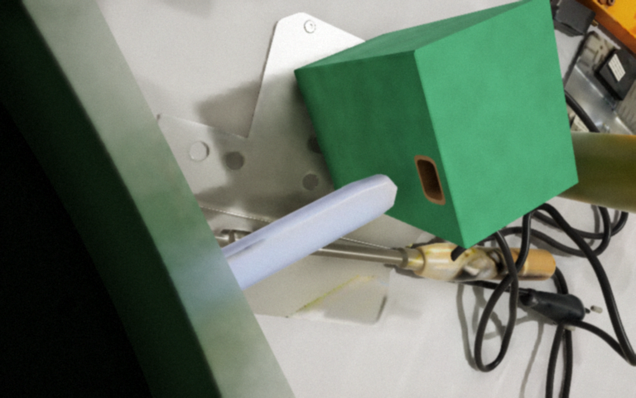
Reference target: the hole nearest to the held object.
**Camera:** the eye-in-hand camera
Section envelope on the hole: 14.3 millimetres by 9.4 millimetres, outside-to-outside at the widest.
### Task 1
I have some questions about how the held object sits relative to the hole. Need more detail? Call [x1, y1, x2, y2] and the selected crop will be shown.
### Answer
[250, 60, 510, 320]
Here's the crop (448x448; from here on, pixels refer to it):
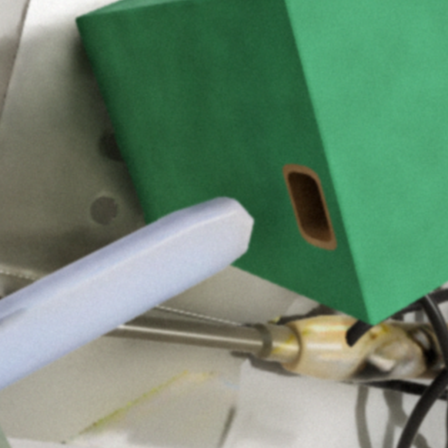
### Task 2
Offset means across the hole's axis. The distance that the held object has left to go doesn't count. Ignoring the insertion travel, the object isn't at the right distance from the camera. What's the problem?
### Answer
It's too far from the camera.
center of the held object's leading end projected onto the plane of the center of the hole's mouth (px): [279, 196]
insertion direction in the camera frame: [0.86, -0.43, 0.28]
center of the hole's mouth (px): [309, 206]
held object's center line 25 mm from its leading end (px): [137, 270]
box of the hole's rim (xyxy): [288, 171, 331, 241]
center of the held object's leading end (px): [245, 213]
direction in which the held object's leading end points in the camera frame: [0.85, -0.44, 0.28]
